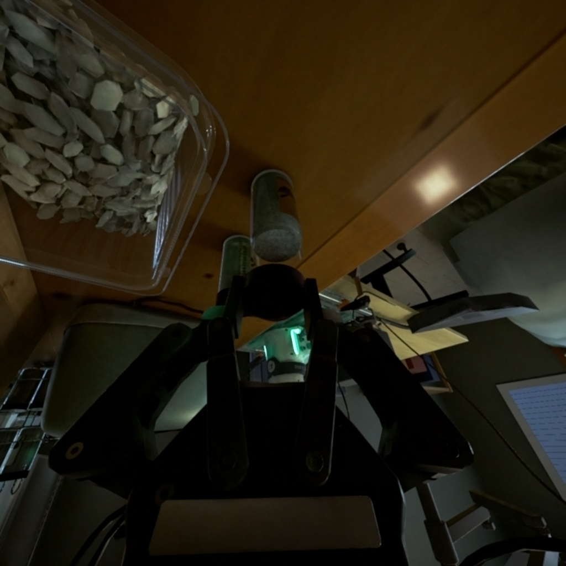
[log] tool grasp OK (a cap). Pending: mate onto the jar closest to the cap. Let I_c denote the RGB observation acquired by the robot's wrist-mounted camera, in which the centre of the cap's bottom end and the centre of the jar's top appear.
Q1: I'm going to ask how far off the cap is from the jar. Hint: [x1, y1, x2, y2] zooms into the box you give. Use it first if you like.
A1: [210, 200, 330, 320]
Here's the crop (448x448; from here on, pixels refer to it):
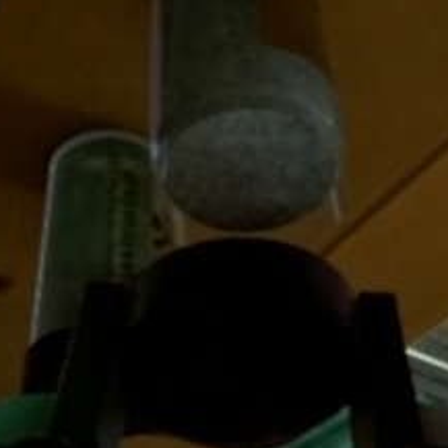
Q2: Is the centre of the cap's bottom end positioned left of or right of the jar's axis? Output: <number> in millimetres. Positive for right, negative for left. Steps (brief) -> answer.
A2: Leading end at (238, 322), jar at (249, 176)
Gap along the axis ≈ 37.1 mm
Pushed straight on, it lands at (229, 177)
Its miss has a component of 20.5 px left
Scale that way ≈ 4.74 px/mm
Offset = 20.5 / 4.74 = 4.3 mm
So: -4.3
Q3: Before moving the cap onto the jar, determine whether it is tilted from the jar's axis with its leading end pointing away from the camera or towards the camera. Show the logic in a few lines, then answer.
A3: Leading end at (238, 322)
10 mm back along its center line: (239, 366)
If it were straight, that would be at (240, 369)
The difference has a component of 2.9 px towards the camera
At about 2.91 px/mm, that's 2.9 / 2.91 = 1.0 mm
Its back end leans asin(1.0 / 10) = 6° that way, so its leading end points away from the camera
So: away
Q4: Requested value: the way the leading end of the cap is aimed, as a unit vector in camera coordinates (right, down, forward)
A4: [-0.06, -0.76, 0.65]
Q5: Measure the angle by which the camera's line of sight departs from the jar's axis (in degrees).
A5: 46°
